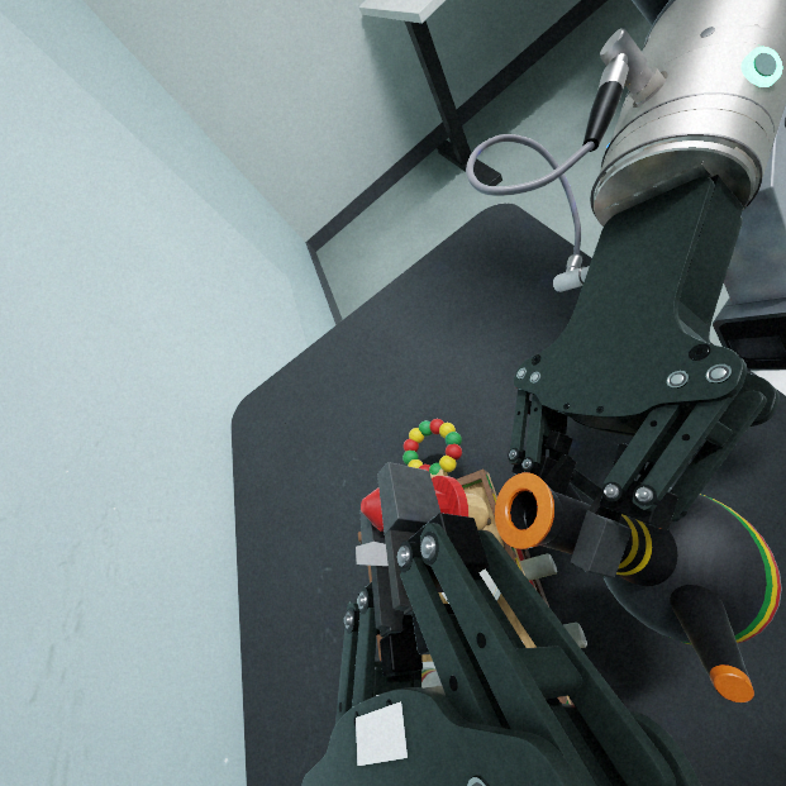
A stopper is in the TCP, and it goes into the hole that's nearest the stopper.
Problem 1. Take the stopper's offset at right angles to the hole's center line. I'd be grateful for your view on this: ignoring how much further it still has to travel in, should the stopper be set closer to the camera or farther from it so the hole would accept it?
closer
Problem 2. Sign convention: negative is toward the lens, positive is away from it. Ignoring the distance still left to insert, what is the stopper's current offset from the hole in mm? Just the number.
5.2
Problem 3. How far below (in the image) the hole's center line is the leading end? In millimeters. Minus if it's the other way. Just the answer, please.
6.4
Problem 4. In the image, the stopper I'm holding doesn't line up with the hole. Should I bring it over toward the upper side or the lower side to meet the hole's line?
upper
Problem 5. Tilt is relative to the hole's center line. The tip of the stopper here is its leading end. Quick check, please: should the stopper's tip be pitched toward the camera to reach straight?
Yes
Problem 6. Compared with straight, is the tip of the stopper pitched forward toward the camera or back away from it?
The tip is pitched back away from the camera.
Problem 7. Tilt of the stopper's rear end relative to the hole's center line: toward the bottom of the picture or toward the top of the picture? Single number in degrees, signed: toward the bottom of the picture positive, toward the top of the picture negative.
9
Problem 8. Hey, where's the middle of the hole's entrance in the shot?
(520, 509)
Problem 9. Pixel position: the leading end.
(476, 514)
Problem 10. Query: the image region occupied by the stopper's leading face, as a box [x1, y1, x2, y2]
[464, 495, 489, 533]
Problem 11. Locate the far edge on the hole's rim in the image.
(506, 505)
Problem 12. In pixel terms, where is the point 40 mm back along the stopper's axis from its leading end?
(379, 506)
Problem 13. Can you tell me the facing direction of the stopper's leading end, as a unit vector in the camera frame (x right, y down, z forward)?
[0.85, 0.21, 0.48]
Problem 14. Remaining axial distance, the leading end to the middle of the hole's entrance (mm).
15.0 mm
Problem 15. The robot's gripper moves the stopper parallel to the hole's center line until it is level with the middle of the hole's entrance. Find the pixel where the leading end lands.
(507, 523)
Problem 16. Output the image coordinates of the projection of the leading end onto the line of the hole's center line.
(489, 499)
